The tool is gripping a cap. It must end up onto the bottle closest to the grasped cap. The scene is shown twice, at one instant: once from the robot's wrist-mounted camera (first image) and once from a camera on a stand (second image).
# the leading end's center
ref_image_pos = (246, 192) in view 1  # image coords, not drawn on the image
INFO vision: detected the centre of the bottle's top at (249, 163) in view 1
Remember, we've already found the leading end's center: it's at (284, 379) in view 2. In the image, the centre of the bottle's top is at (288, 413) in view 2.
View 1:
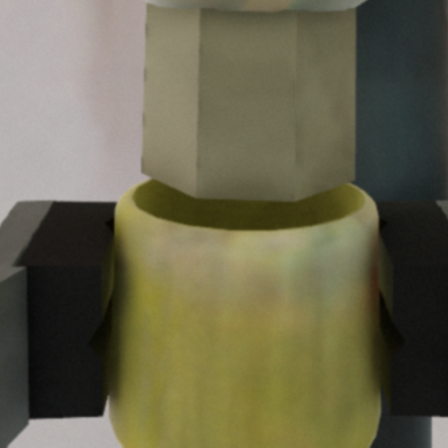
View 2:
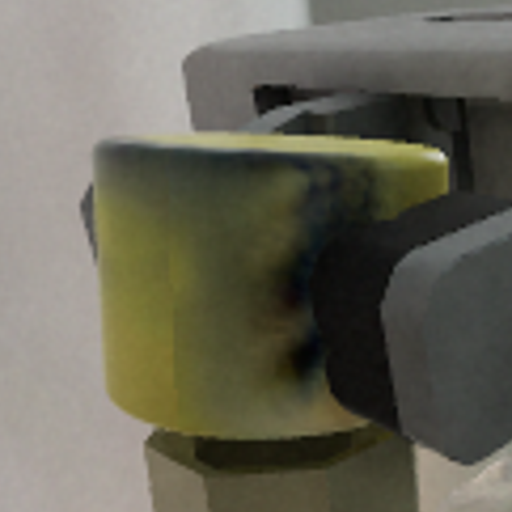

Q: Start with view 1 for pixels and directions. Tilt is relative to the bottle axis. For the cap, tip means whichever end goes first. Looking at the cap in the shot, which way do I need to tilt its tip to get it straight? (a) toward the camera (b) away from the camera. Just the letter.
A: a

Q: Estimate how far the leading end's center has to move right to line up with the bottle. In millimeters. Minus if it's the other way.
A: 0

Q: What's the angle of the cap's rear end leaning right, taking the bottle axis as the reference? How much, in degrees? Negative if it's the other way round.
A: 0

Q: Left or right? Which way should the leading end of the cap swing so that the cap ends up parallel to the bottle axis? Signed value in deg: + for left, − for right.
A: 0

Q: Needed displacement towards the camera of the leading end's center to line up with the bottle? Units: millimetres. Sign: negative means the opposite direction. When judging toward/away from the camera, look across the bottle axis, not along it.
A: 0
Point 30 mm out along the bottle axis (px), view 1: (245, 402)
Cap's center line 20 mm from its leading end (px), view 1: (245, 359)
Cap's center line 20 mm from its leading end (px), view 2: (281, 191)
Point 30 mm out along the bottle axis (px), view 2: (259, 130)
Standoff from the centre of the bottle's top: 4 mm
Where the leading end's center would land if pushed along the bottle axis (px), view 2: (287, 412)
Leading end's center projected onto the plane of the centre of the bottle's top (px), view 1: (247, 163)

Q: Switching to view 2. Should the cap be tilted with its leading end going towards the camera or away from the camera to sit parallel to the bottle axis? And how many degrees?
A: Away, 2°

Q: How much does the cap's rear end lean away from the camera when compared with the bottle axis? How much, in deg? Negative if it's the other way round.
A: +2
